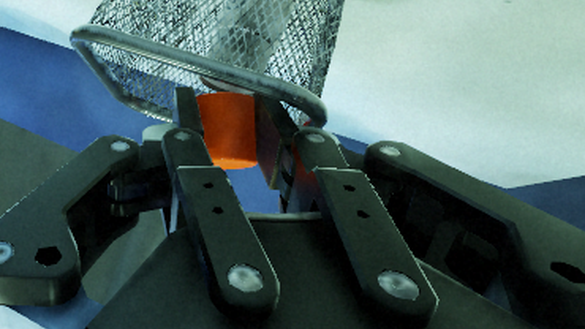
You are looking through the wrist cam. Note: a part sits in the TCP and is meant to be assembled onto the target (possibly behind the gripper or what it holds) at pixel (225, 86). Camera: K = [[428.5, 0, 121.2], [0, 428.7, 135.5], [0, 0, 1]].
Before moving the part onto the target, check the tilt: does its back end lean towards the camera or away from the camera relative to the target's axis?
Towards

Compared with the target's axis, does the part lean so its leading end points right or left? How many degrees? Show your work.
Leading end at [219, 102]
20 mm back along its center line: [221, 152]
If it were straight, that would be at [201, 148]
The difference has a component of 19.6 px right
At about 2.62 px/mm, that's 19.6 / 2.62 = 7.5 mm
Its back end leans asin(7.5 / 20) = 22° that way, so its leading end points left
Final answer: 22 degrees left

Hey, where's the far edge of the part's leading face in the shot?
[216, 111]

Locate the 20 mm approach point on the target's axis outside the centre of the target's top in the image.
[207, 133]

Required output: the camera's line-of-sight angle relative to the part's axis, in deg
74

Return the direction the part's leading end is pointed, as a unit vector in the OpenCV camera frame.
[0.02, -0.98, 0.21]

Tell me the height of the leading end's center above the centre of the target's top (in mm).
6.2

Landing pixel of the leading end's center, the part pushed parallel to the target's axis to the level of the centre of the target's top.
[225, 88]
